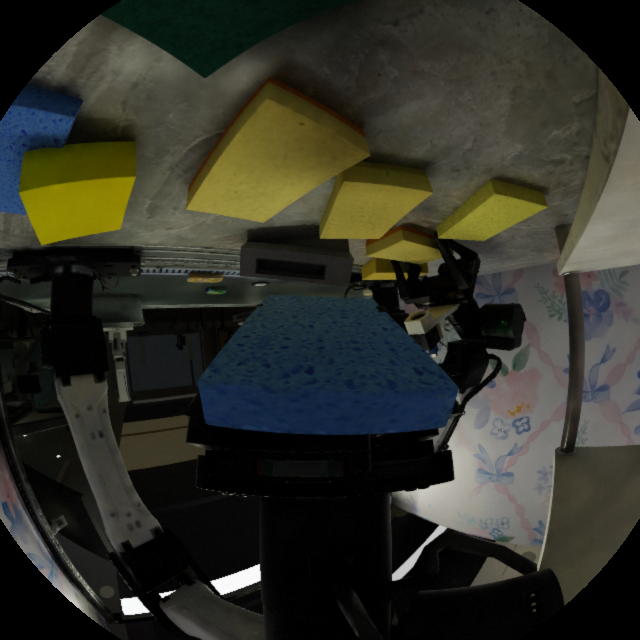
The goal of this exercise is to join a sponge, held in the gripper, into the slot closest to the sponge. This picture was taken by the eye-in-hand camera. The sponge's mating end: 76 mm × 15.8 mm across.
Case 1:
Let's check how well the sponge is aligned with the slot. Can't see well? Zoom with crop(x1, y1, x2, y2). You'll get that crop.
crop(140, 210, 490, 560)
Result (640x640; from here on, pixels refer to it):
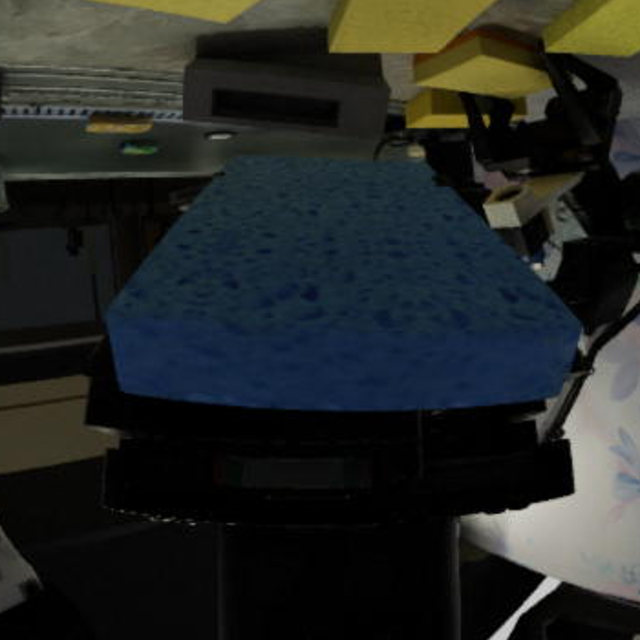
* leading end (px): [329, 177]
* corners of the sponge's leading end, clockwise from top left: [233, 154], [427, 161], [423, 199], [233, 192]
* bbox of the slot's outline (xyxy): [210, 88, 341, 128]
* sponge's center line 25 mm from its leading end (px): [331, 194]
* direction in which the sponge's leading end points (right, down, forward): [-0.02, -0.29, 0.96]
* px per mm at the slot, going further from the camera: 1.6
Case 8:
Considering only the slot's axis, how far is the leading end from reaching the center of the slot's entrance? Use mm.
Can't tell exactly at this size: probably 86 to 116 mm. A closer look would help.
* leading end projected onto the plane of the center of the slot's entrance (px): [321, 103]
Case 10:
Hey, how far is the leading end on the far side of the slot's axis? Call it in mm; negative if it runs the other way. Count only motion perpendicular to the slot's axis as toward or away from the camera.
-4.5
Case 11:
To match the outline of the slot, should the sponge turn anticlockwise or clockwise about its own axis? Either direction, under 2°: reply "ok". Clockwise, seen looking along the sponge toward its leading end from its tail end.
clockwise
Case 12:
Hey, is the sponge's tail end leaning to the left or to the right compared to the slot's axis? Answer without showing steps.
left
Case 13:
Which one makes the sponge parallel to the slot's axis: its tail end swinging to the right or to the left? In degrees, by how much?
2.0° right
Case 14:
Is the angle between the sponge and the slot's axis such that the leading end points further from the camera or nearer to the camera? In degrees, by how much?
10.2° further
